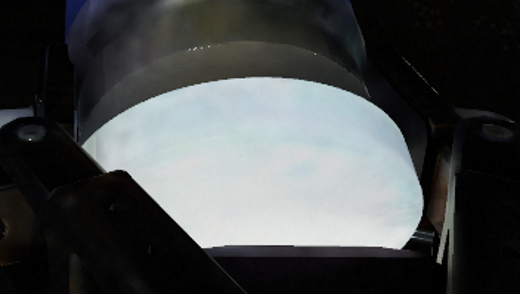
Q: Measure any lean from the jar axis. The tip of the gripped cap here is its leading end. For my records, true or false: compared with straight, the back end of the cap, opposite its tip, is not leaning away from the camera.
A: False

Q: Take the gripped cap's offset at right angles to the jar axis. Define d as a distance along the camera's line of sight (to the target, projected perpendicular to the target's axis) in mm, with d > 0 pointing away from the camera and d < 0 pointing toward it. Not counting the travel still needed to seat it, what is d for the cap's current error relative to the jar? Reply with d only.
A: 4.7

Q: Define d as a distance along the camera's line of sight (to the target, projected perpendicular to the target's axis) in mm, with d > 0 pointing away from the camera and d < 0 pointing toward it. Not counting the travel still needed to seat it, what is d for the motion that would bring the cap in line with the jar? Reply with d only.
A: -4.7

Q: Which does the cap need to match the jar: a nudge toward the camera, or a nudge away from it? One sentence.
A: It needs a nudge toward the camera.
